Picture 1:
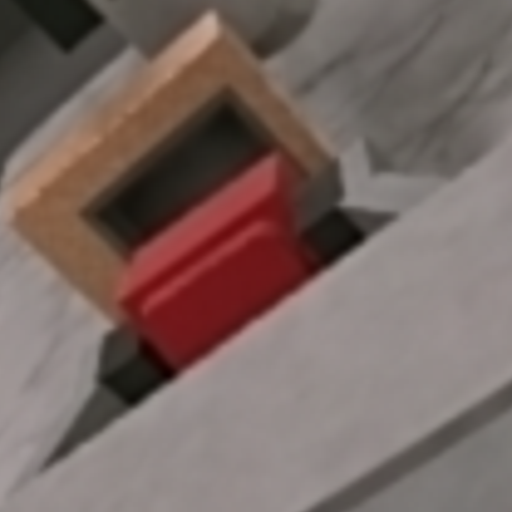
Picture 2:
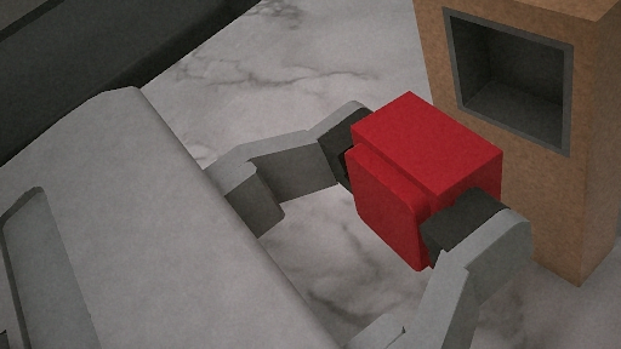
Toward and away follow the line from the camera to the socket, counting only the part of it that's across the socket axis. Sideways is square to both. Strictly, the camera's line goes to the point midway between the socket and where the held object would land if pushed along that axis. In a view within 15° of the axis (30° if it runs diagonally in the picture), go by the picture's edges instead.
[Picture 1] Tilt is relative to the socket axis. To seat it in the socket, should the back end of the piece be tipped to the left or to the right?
right

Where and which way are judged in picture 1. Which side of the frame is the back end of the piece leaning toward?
Left

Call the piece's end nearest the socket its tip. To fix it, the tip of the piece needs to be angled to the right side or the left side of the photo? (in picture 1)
It needs to be angled to the left side.

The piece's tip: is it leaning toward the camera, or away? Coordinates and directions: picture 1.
away

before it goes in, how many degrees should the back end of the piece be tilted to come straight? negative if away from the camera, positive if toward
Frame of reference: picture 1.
-2°

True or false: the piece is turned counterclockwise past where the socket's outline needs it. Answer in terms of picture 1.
False

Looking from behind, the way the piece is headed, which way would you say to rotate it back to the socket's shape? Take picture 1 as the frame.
Counterclockwise.

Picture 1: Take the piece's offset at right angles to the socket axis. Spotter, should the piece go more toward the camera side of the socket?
No

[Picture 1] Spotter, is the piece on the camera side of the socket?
Yes

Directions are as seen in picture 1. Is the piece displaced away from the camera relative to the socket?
No

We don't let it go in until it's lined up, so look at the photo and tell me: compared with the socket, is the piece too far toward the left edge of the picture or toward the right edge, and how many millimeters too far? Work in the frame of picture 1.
Toward the right edge, 6.3 mm

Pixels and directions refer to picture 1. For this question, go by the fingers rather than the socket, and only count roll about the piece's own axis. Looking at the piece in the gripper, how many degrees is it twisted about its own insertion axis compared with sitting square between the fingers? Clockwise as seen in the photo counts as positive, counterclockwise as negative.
2°

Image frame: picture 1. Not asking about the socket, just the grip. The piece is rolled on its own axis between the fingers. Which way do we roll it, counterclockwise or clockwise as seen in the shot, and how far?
Counterclockwise, 2°
